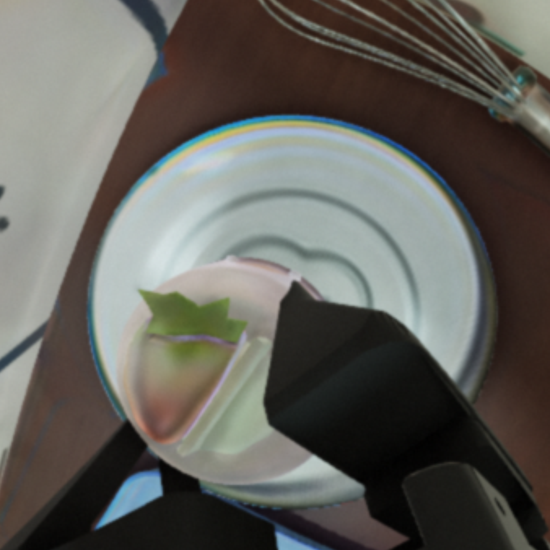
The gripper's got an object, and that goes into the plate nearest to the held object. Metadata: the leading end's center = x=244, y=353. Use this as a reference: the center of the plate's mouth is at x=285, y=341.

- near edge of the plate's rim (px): x=353, y=129
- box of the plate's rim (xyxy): [91, 120, 492, 506]
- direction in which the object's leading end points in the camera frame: [0.28, -0.09, 0.96]
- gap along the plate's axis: 52.1 mm
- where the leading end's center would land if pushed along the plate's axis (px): x=264, y=311
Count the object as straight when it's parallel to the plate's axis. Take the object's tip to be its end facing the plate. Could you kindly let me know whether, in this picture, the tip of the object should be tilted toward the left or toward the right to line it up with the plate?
The tip should be tilted toward the left.
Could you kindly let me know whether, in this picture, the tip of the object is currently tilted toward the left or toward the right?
The tip is tilted toward the right.
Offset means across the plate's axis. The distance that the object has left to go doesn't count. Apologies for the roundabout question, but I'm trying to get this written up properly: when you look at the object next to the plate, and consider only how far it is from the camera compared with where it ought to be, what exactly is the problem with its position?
It's too close to the camera
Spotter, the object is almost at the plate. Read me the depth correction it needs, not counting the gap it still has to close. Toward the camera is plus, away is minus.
-10.5 mm
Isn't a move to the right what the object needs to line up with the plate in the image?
Yes
